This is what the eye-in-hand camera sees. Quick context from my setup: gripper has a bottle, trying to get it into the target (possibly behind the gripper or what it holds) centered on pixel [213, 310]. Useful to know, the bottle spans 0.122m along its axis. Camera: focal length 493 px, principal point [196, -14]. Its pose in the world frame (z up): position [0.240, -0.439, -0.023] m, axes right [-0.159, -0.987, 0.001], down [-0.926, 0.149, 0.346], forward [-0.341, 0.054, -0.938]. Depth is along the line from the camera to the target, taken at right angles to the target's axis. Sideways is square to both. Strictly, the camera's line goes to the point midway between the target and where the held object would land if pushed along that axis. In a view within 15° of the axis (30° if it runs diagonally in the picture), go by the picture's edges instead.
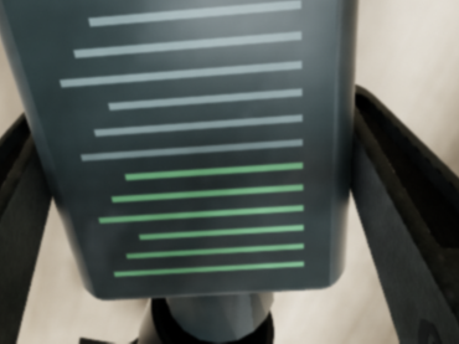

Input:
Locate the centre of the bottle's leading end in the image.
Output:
[219, 282]
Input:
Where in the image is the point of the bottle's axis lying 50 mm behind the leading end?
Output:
[202, 149]
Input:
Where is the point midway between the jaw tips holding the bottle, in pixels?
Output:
[199, 112]
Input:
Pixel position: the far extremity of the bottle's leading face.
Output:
[235, 235]
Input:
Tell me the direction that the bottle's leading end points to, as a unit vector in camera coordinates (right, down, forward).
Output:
[0.10, 0.89, 0.45]
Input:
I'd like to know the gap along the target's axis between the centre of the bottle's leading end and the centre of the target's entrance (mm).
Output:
9 mm
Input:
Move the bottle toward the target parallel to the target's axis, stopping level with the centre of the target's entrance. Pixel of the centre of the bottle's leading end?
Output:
[211, 304]
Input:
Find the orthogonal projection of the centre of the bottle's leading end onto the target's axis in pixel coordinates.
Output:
[222, 288]
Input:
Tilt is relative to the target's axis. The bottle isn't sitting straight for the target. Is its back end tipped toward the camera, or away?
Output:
Toward
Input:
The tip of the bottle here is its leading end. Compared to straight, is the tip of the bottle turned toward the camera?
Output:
No
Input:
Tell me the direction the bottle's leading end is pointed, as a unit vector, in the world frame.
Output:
[-0.99, 0.05, -0.11]
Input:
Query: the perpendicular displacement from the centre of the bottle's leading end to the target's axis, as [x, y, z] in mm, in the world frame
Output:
[-0.3, -0.6, 1.7]
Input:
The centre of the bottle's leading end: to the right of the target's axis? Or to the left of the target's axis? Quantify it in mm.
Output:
left, 1 mm
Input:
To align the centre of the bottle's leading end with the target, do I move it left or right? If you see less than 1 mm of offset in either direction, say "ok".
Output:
right
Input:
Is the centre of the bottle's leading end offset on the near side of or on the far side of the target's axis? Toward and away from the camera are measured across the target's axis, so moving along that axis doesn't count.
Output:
far side
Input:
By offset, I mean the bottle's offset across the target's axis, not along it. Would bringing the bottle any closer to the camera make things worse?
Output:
No
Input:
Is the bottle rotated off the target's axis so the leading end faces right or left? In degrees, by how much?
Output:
right, 18°
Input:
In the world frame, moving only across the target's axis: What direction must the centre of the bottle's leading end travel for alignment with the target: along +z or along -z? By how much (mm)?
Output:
+z, 2 mm
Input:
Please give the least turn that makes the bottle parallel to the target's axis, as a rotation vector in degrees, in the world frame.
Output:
[3, 6, -22]
